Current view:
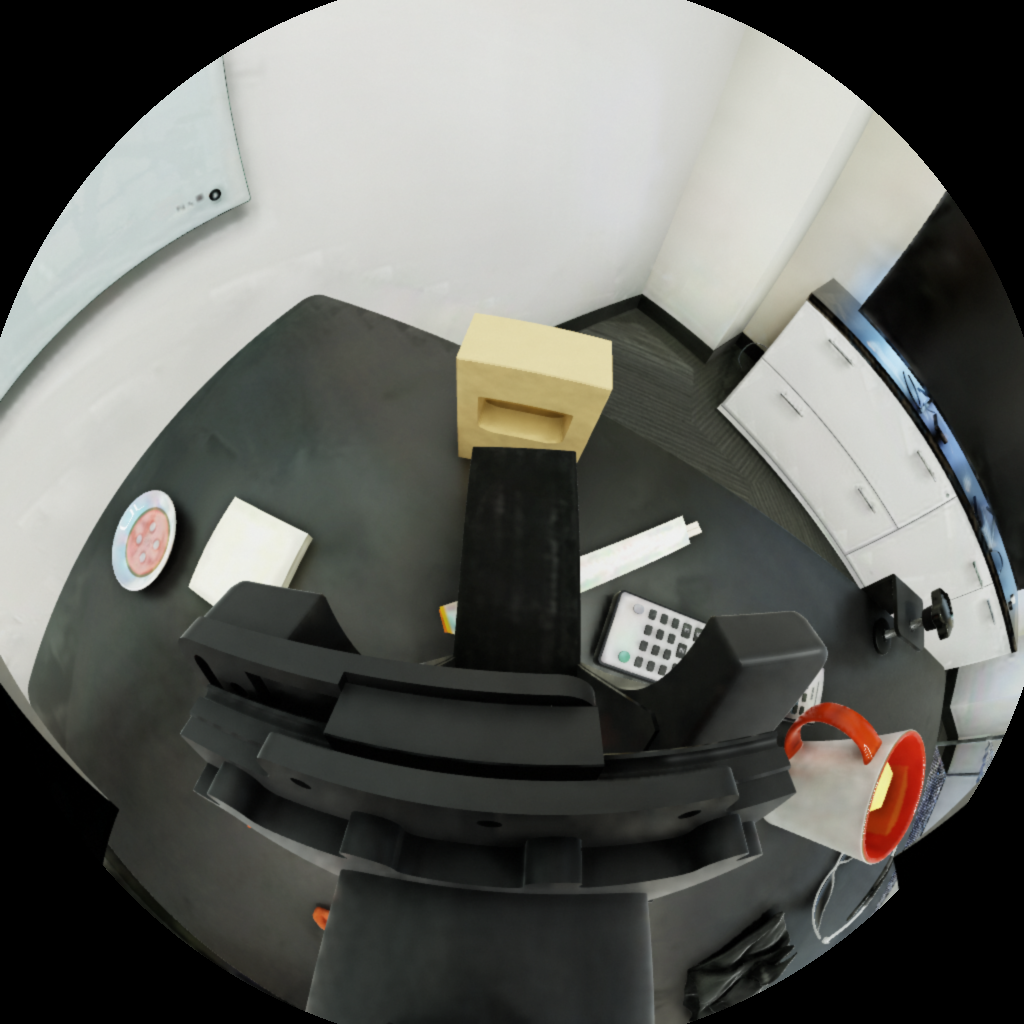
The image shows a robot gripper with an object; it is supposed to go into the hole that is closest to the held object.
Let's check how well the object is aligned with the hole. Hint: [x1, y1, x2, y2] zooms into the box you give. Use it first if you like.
[380, 390, 800, 810]
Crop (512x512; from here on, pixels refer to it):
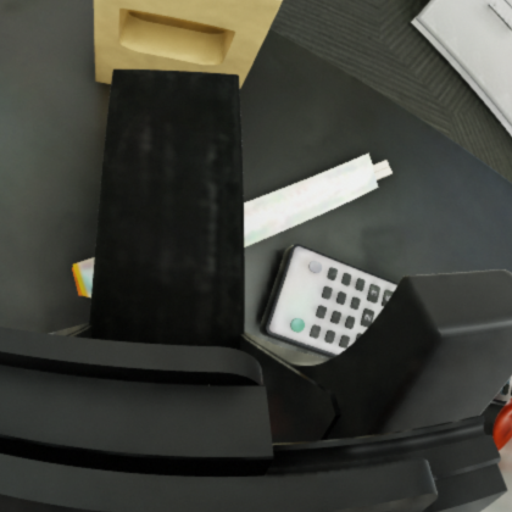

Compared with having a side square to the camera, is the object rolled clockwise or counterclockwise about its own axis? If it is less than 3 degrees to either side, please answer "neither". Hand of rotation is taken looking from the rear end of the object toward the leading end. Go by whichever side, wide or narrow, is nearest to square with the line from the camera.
neither

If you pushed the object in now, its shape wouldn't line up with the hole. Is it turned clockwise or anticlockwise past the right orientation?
It's turned anticlockwise past it.

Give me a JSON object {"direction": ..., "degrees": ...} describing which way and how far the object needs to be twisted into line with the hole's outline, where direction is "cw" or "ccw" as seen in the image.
{"direction": "cw", "degrees": 6.8}

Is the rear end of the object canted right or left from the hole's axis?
right

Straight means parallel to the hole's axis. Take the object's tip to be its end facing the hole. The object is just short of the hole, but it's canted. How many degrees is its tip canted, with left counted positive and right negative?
+6.7°

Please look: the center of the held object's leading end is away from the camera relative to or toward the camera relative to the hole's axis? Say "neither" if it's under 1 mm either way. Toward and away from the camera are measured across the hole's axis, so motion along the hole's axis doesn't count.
toward

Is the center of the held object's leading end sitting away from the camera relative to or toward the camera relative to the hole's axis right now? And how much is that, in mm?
toward, 7.7 mm
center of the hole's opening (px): [173, 39]
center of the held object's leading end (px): [175, 88]
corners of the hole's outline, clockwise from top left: [119, 7], [236, 30], [221, 68], [117, 47]
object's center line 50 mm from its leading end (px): [170, 194]
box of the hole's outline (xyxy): [117, 7, 236, 68]
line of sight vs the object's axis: 57.1 degrees
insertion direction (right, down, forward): [0.16, -0.89, 0.42]
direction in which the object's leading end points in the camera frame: [0.05, -0.90, 0.43]
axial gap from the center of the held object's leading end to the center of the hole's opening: 33.7 mm
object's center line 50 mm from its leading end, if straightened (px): [156, 193]
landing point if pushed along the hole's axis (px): [185, 31]
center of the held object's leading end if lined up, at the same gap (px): [162, 95]
